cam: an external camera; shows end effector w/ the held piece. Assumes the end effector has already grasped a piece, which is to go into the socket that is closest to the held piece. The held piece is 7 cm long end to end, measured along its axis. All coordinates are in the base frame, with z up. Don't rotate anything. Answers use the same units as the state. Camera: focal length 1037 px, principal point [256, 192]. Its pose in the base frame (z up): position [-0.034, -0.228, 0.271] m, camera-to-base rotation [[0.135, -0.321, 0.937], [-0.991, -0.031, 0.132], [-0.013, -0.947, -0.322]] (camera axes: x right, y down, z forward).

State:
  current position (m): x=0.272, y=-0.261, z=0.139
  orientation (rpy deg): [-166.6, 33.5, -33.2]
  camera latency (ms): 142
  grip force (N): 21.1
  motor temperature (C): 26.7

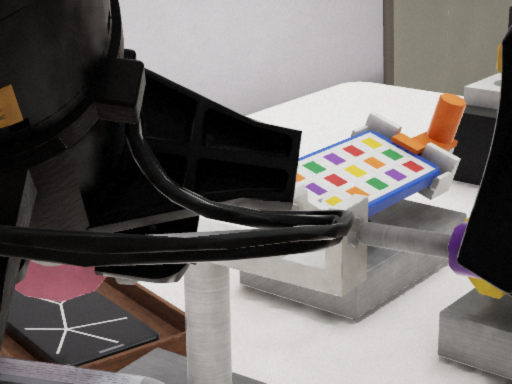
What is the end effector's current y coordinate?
-0.261
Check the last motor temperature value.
26.7 C
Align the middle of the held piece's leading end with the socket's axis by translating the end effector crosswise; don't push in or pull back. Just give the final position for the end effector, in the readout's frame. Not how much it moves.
x=0.272, y=-0.261, z=0.139
